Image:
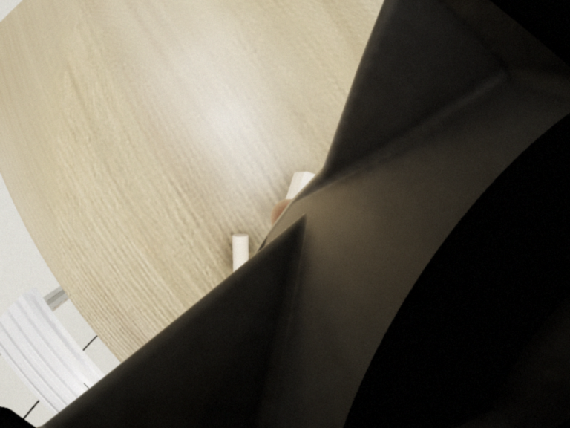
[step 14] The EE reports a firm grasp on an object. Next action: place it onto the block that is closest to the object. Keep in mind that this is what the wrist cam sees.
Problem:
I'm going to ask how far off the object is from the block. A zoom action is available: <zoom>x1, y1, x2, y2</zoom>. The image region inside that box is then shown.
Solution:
<zoom>120, 80, 400, 360</zoom>
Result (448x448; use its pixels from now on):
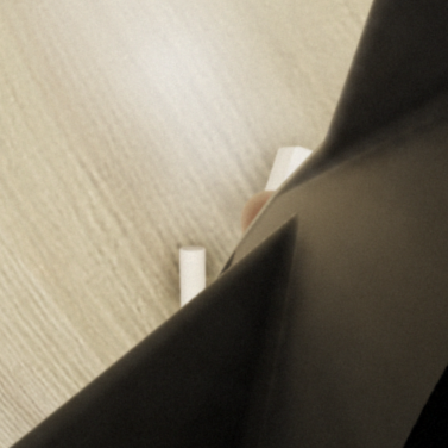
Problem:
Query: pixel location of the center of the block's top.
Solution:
[327, 205]
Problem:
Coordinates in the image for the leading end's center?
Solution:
[269, 219]
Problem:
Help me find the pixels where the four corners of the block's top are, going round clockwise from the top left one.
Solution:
[296, 144], [384, 175], [355, 264], [265, 237]
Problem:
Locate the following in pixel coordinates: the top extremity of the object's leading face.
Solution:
[269, 189]
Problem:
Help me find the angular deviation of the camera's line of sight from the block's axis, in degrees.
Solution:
17
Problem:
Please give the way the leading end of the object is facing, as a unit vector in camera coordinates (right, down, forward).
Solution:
[-0.14, -0.14, 0.98]
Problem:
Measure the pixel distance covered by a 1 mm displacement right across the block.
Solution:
3.2
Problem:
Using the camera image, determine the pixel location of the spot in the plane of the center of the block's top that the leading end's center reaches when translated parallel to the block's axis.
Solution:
[269, 219]
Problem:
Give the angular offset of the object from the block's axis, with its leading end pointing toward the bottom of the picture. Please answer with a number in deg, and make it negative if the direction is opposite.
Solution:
-1
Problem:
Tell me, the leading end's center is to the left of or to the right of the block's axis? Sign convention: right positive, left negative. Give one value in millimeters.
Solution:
-17.9
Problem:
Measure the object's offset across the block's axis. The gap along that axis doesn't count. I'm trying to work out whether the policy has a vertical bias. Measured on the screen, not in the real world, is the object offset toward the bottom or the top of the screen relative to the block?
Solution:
Bottom
